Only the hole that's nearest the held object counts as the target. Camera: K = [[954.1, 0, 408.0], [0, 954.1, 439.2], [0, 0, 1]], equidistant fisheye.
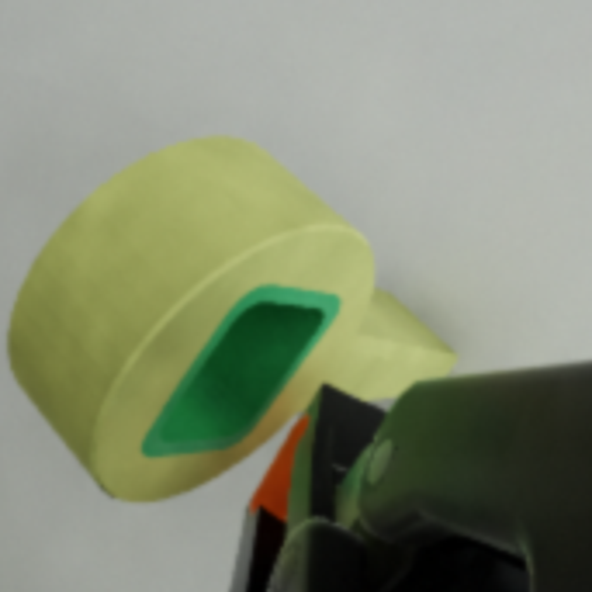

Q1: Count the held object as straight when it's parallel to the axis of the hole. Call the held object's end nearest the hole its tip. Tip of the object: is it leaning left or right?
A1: Left.
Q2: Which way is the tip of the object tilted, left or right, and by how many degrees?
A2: Left, 10 degrees
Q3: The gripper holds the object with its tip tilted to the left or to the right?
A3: The tip is tilted to the left.
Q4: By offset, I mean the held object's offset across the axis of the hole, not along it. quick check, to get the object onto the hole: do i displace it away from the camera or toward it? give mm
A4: toward the camera, 12.4 mm
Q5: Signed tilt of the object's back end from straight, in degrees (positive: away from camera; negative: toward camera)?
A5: +11°
